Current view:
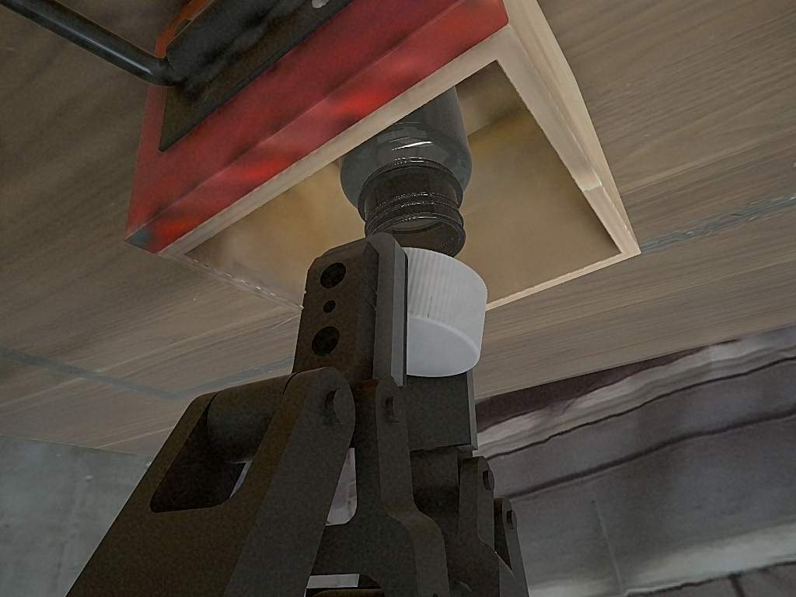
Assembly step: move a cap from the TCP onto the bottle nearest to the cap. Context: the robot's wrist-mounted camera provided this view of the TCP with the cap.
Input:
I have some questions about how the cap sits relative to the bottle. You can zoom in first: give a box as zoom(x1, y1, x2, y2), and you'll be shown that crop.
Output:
zoom(200, 50, 570, 420)
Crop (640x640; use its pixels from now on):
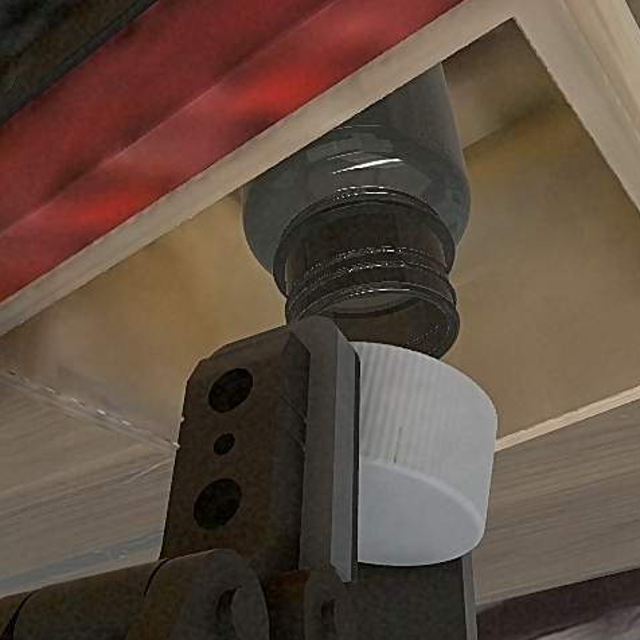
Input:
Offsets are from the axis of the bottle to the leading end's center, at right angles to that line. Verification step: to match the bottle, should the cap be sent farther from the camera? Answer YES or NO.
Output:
YES
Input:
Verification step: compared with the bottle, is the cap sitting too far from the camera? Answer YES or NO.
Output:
NO
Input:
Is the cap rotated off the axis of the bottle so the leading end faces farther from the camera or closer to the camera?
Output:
Farther
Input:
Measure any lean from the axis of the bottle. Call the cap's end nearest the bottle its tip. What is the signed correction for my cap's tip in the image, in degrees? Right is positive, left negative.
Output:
-16°
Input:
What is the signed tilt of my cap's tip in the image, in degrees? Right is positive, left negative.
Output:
16°
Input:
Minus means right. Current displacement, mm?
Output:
1.0 mm
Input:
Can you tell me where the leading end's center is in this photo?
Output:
(378, 410)
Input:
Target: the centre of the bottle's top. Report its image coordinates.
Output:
(375, 341)
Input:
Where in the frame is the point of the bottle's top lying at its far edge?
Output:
(381, 384)
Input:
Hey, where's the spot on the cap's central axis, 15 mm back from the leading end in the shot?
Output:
(362, 496)
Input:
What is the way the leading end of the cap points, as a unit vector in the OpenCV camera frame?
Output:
[0.18, -0.86, 0.48]
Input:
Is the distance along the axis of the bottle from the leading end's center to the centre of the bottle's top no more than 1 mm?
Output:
No
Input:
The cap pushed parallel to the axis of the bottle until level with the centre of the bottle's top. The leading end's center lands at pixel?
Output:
(360, 278)
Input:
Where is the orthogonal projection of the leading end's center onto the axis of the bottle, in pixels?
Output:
(392, 462)
